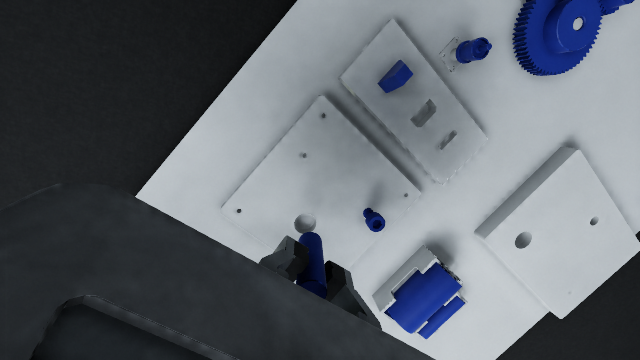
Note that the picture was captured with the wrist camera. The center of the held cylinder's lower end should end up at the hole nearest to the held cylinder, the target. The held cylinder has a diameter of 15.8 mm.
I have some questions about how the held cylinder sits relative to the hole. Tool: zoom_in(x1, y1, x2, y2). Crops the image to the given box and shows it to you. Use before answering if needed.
zoom_in(240, 170, 380, 310)
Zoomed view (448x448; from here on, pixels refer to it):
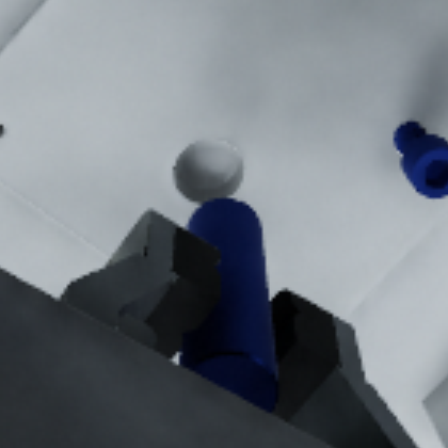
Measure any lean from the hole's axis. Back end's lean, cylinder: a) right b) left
b
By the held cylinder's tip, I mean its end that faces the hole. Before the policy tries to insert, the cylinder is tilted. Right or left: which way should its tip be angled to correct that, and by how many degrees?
Left, 7 degrees
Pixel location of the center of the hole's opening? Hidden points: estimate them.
(209, 172)
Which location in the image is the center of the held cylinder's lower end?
(224, 230)
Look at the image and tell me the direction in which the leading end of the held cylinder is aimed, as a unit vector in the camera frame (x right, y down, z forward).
[-0.05, -0.30, 0.95]
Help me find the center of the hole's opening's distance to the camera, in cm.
20.6 cm
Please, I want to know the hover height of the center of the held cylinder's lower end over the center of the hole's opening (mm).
26 mm
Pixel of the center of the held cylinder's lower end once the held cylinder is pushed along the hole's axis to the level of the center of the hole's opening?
(210, 176)
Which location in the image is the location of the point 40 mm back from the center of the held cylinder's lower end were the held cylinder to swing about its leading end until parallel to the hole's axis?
(255, 352)
